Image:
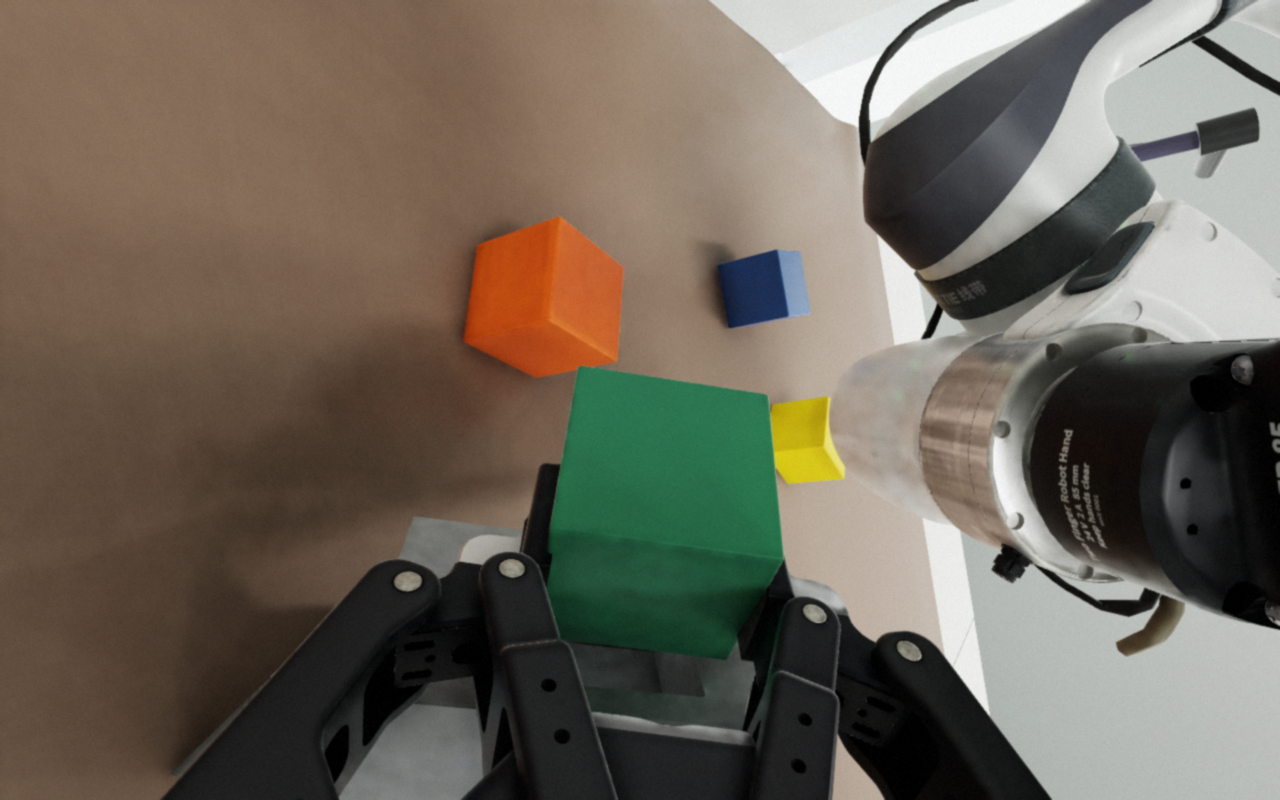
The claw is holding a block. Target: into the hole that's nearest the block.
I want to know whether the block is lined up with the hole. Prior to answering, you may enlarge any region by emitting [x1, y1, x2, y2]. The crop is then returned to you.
[450, 360, 880, 790]
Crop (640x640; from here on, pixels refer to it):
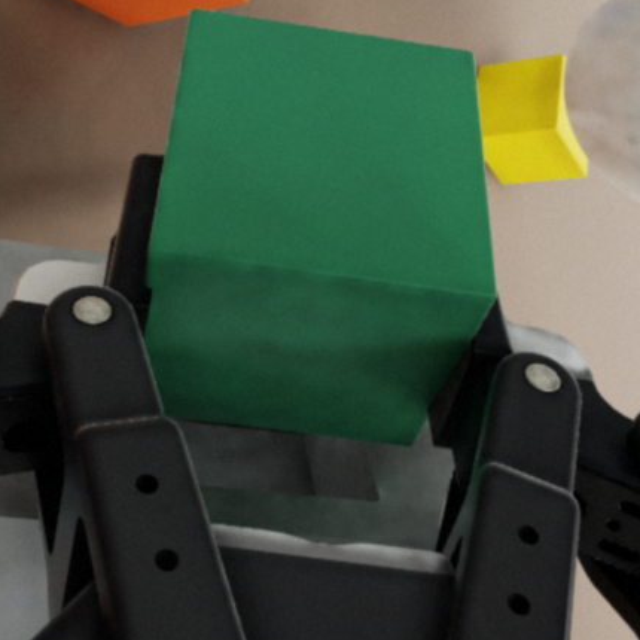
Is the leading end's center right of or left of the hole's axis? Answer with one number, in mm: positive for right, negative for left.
7.5
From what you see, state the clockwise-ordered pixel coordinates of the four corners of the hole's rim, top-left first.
(85, 297), (331, 327), (380, 502), (68, 473)
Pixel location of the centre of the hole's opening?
(218, 389)
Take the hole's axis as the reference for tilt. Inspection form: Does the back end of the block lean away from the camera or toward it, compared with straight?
The back end leans 28° toward the camera.
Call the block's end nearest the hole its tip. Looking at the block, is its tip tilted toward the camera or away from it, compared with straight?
away
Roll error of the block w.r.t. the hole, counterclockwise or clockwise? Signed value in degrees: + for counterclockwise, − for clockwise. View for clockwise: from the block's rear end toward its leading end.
-5
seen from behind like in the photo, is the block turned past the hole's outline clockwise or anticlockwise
clockwise
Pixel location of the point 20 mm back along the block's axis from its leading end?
(299, 243)
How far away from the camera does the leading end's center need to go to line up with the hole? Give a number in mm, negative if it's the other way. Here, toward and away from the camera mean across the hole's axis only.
-7.9
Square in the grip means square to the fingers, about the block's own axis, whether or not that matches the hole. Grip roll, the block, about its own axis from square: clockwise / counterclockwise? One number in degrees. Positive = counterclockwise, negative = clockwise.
0
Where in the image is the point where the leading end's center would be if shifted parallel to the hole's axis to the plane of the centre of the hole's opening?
(264, 374)
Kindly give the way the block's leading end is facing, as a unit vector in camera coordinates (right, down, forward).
[-0.16, 0.69, 0.71]
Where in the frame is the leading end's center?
(281, 305)
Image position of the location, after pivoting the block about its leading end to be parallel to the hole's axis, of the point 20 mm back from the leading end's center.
(304, 207)
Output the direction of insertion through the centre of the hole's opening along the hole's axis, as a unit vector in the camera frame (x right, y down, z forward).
[-0.21, 0.93, 0.30]
